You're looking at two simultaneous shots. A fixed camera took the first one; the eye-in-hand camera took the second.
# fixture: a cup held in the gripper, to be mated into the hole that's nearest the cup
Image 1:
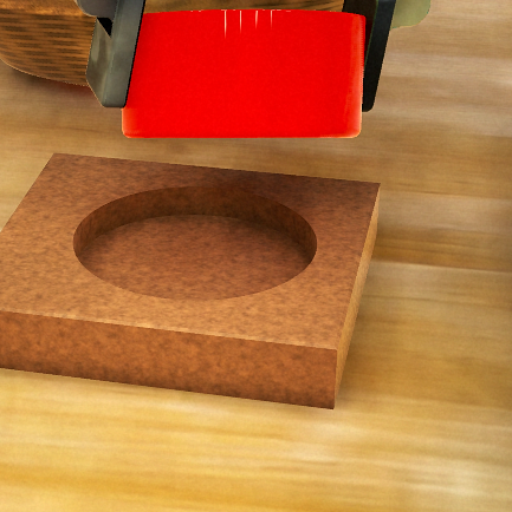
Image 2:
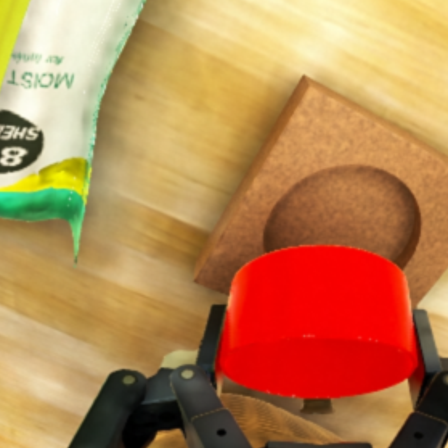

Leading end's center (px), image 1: [240, 137]
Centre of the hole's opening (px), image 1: [194, 239]
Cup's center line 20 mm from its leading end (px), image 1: [241, 70]
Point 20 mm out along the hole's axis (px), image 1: [195, 180]
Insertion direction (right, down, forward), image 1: [0.02, 0.87, 0.49]
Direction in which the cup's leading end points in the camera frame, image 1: [0.00, 1.00, 0.09]
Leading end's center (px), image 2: [319, 290]
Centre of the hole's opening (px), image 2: [344, 239]
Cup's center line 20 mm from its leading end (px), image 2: [318, 336]
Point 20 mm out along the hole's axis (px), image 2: [353, 265]
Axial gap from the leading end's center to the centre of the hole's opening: 0.030 m
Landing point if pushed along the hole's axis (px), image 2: [309, 248]
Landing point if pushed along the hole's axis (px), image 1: [238, 226]

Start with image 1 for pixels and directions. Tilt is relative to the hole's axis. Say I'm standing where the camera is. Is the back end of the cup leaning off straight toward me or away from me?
Away

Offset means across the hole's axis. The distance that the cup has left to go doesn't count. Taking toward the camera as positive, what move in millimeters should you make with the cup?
9 mm

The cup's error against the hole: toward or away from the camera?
Away
